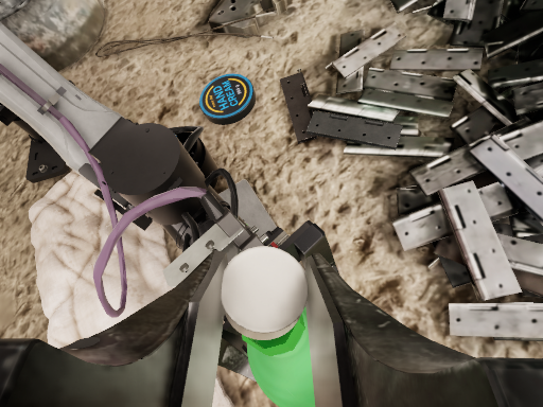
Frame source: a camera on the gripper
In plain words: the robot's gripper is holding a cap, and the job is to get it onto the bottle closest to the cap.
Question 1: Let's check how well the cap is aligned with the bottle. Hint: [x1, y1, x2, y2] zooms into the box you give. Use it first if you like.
[170, 230, 340, 400]
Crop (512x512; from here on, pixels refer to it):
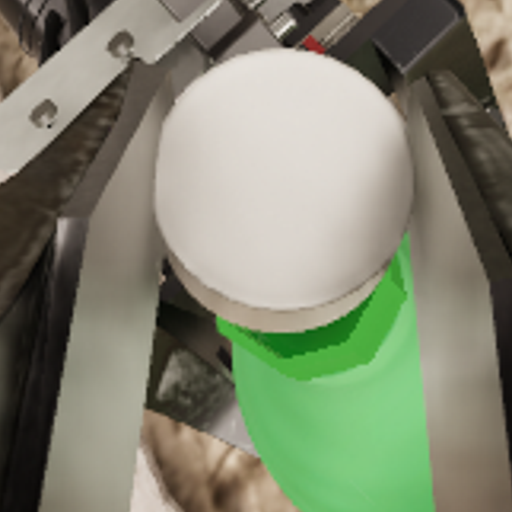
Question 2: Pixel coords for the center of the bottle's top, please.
[297, 268]
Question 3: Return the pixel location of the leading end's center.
[280, 206]
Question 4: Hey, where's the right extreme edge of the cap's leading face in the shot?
[401, 208]
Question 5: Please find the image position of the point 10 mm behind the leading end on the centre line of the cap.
[282, 183]
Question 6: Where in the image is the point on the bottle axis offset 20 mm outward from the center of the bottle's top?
[254, 236]
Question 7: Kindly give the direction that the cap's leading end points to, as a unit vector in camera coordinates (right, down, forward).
[-0.04, 0.47, 0.88]
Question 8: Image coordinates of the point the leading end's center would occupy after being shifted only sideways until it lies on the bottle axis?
[281, 256]
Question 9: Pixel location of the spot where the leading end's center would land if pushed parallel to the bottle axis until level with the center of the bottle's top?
[296, 220]
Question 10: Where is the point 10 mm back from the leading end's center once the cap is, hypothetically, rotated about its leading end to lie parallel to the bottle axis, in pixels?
[259, 187]
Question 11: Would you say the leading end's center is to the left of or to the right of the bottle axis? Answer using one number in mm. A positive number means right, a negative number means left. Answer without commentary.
-0.1
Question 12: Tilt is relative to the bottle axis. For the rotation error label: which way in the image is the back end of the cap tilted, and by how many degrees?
Right, 16°
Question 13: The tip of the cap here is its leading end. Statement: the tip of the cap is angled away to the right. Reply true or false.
false
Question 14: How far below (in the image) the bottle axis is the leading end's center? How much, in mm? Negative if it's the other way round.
-6.0
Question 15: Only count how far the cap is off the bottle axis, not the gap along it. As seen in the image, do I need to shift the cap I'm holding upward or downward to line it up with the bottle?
downward
